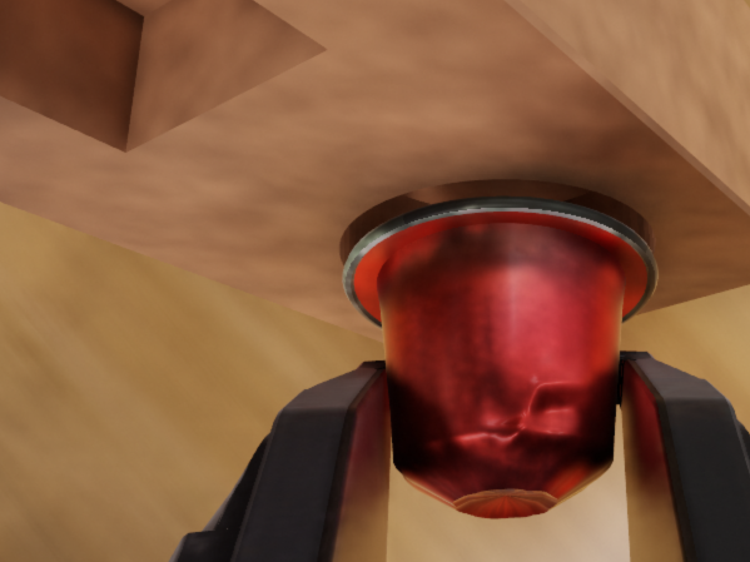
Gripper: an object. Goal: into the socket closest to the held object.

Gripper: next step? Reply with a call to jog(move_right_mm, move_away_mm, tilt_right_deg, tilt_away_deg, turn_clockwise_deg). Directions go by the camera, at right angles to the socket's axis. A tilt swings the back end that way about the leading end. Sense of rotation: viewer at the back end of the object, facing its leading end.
jog(-0.3, 3.3, 1, 6, 0)
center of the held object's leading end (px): (502, 278)
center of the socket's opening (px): (499, 255)
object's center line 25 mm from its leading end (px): (505, 481)
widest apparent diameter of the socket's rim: 317 px
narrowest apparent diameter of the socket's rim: 133 px
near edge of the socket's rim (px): (496, 179)
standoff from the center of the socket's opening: 4.6 mm
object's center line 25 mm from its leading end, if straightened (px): (507, 487)
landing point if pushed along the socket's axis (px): (501, 244)
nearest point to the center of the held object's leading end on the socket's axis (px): (500, 289)
